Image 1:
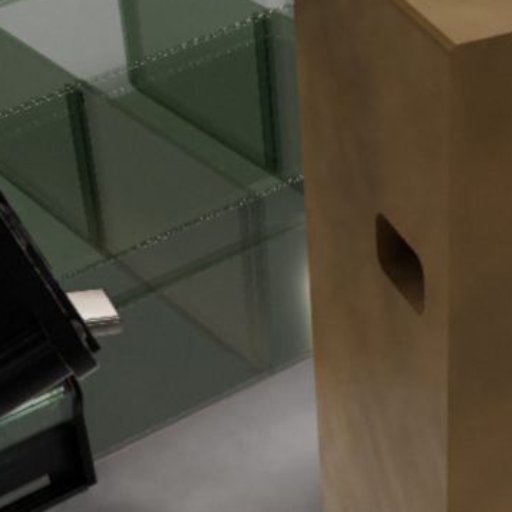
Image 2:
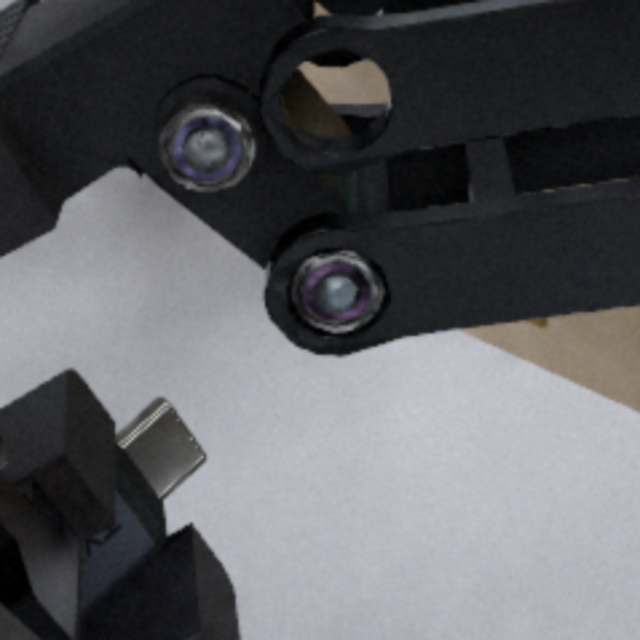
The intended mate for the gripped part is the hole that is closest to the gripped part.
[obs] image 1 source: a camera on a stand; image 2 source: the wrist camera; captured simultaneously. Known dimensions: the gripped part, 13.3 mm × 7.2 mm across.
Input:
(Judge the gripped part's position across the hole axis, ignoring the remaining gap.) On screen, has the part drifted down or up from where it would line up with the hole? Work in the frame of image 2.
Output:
Up
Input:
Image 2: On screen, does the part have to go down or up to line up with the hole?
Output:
Down
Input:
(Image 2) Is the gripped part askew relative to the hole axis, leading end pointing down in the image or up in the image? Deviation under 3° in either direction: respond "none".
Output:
Up
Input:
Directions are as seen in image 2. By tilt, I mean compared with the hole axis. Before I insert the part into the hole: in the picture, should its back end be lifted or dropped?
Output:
Lifted
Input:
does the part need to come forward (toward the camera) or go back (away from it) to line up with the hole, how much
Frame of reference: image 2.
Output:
back, 2 mm
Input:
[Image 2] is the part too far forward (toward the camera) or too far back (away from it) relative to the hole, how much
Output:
too far forward, 2 mm
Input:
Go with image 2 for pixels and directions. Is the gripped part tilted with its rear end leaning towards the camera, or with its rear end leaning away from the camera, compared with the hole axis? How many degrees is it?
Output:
8° towards
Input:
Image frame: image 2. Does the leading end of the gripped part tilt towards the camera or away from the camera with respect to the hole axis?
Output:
Away
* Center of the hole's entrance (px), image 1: (399, 263)
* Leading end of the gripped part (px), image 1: (112, 309)
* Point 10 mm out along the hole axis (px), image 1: (323, 283)
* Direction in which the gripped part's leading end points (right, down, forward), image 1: [0.93, -0.13, 0.34]
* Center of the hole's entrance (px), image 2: (502, 264)
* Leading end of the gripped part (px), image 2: (183, 427)
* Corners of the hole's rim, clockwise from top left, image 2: (450, 195), (494, 209), (554, 333), (509, 314)
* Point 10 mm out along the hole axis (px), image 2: (419, 321)
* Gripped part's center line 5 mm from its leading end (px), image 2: (146, 462)
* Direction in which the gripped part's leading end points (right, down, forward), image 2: [0.72, -0.66, 0.21]
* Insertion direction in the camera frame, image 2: [0.82, -0.57, 0.06]
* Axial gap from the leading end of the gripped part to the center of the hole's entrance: 35 mm
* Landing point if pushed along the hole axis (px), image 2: (481, 220)
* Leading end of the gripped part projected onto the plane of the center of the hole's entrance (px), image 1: (382, 241)
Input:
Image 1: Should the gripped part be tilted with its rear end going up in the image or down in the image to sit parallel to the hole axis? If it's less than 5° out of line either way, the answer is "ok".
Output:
Down
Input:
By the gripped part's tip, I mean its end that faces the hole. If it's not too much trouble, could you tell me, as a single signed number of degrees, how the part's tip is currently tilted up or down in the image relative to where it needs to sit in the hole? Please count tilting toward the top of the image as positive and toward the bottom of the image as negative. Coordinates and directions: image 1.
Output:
-7°
